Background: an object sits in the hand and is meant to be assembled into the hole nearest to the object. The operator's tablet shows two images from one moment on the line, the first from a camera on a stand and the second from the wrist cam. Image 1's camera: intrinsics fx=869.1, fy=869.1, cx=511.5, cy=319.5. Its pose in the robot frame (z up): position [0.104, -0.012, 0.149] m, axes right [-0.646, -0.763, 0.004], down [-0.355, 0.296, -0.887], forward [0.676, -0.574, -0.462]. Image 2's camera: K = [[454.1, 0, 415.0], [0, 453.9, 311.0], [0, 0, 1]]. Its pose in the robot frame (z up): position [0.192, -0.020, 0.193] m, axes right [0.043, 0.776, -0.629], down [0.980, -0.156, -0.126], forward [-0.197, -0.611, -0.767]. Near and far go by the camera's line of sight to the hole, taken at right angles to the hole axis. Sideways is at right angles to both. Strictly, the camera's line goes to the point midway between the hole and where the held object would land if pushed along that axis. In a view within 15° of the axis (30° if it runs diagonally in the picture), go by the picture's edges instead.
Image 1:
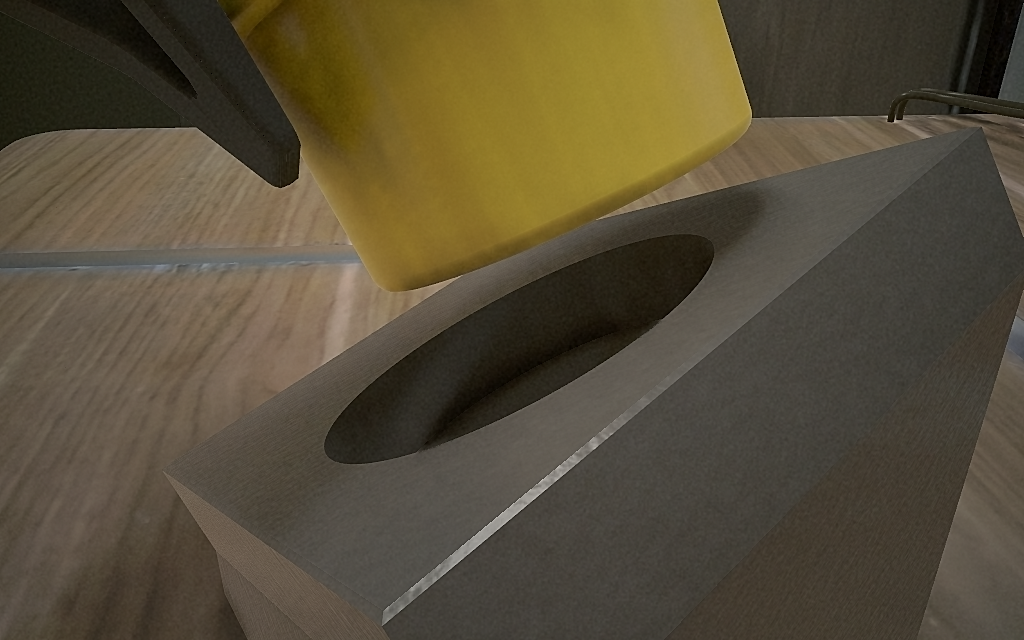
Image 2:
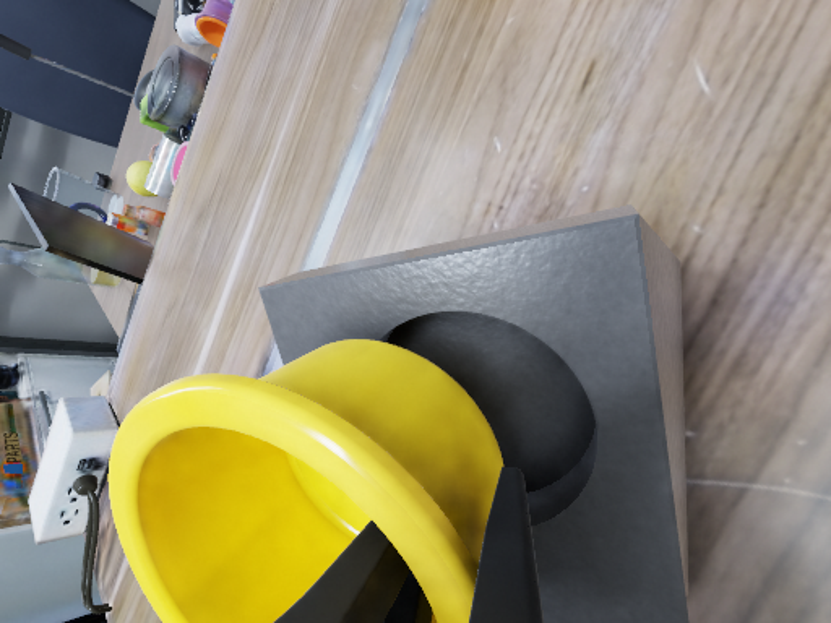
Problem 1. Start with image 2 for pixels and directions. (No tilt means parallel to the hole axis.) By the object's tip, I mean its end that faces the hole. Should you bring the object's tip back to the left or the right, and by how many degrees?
The left, 3°
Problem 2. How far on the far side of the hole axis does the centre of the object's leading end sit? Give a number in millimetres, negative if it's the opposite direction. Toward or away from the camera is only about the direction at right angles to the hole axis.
+10.7
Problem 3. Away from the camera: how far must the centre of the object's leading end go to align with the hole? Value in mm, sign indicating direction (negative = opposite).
-10.7
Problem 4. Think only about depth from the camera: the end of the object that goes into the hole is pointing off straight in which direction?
Toward the camera
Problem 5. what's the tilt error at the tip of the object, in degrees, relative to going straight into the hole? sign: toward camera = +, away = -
+2°
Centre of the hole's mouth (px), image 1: (513,337)
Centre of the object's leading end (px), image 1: (562,208)
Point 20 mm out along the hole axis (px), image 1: (455,230)
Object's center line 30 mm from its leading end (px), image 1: (487,39)
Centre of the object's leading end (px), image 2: (385,451)
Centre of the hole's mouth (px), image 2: (464,428)
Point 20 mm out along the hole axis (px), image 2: (444,471)
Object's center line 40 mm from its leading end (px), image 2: (291,567)
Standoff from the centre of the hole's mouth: 13.9 mm
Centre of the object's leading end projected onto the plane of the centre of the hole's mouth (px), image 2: (403,424)
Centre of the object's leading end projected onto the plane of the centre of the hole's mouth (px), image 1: (599,280)
